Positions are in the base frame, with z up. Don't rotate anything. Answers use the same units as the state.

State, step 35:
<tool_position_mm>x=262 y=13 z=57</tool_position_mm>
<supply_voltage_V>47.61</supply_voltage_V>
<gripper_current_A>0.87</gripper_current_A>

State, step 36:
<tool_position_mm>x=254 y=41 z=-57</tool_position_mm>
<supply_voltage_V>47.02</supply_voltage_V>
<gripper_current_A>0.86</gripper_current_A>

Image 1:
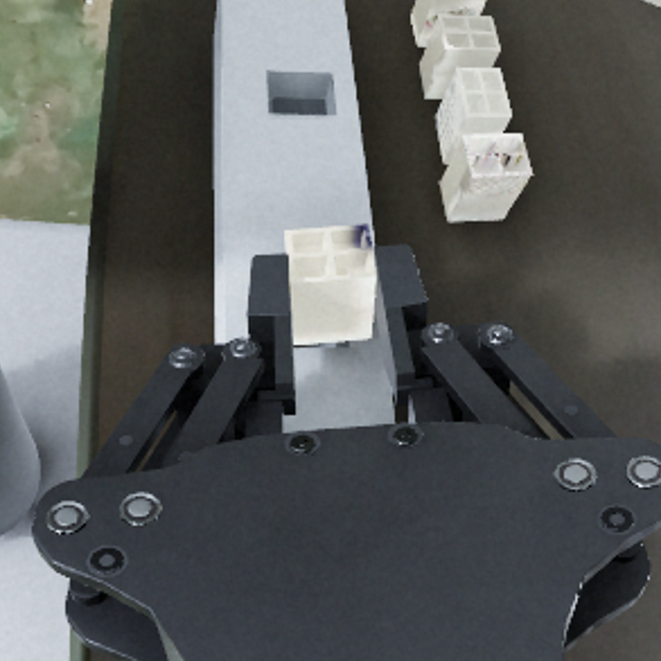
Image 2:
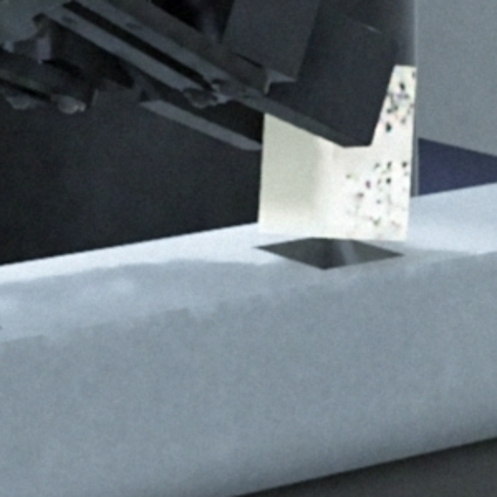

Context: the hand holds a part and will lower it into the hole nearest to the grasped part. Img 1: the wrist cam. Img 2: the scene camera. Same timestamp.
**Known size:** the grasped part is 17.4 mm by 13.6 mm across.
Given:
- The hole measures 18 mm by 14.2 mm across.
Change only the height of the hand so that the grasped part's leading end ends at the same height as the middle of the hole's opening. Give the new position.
x=254 y=41 z=-59
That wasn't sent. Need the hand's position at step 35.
x=262 y=13 z=57
